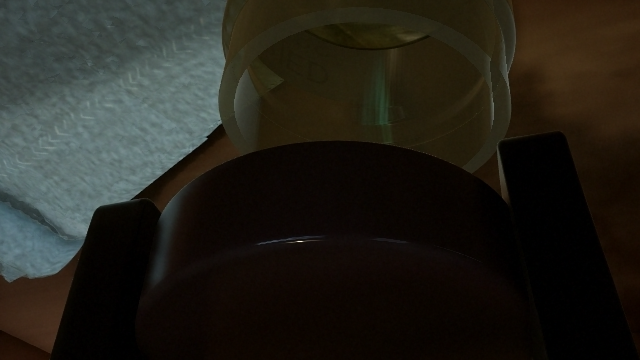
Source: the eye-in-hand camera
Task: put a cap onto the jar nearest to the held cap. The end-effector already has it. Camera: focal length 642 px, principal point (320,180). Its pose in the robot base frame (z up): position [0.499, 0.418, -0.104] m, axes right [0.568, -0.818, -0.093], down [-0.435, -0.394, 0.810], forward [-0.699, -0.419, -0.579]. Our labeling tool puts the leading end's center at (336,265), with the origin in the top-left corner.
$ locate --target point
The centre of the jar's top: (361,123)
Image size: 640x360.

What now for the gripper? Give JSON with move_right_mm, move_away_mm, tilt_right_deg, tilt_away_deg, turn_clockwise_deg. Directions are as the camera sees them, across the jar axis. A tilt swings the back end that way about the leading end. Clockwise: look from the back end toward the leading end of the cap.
{"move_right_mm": 1.7, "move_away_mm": -4.8, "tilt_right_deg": -4, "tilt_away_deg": 5, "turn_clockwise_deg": 0}
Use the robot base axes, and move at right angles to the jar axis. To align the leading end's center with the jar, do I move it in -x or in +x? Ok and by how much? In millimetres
+x, 5 mm
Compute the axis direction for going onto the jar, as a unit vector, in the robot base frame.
[0.00, 0.00, -1.00]
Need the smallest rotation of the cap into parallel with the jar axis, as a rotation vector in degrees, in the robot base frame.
[0, -7, 0]
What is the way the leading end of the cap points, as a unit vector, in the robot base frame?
[-0.12, 0.01, -0.99]
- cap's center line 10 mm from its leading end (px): (336,340)
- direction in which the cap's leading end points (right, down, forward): [0.02, -0.75, 0.66]
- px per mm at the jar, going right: 7.5
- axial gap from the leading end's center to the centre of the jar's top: 19 mm
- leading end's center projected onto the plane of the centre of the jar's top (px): (347,144)
